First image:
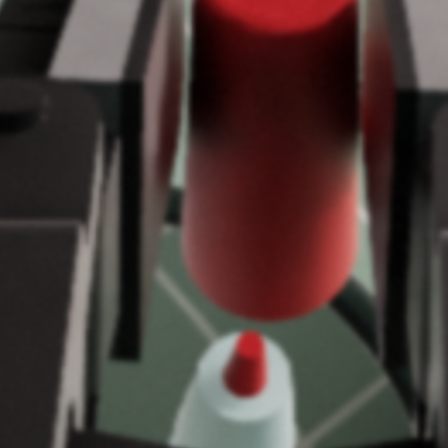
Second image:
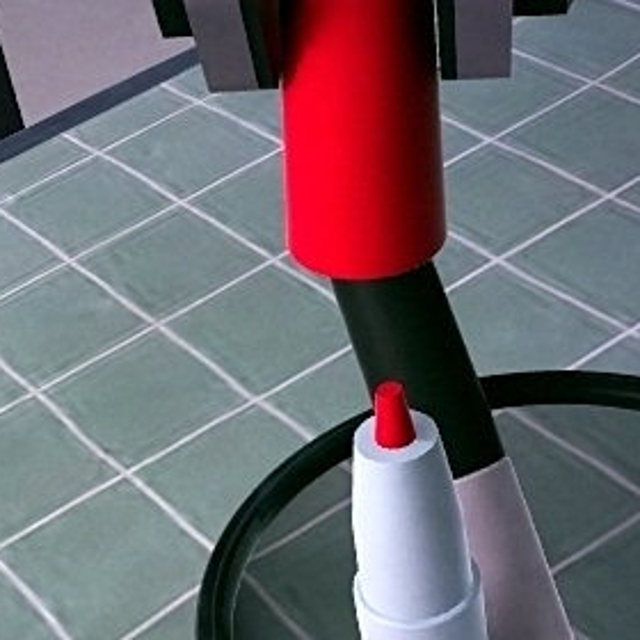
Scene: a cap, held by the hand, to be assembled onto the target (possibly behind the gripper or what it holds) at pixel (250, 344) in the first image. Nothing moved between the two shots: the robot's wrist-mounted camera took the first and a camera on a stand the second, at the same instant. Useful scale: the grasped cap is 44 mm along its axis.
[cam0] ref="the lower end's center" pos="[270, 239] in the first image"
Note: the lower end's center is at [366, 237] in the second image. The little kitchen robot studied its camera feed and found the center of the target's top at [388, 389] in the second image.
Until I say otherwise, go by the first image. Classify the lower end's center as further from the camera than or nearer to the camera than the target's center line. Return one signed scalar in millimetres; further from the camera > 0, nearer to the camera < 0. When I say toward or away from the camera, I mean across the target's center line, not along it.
0

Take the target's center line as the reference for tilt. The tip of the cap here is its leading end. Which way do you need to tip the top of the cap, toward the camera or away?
away

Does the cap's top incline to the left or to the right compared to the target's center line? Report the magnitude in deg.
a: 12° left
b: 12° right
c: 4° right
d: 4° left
d

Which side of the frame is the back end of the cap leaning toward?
Left
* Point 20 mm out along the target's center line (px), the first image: [268, 245]
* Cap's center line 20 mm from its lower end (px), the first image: [272, 128]
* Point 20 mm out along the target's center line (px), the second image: [368, 245]
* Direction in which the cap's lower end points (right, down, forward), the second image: [0.14, 0.75, 0.65]
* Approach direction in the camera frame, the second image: [0.22, 0.72, 0.66]
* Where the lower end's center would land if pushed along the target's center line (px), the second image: [388, 390]
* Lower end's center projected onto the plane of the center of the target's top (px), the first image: [251, 344]
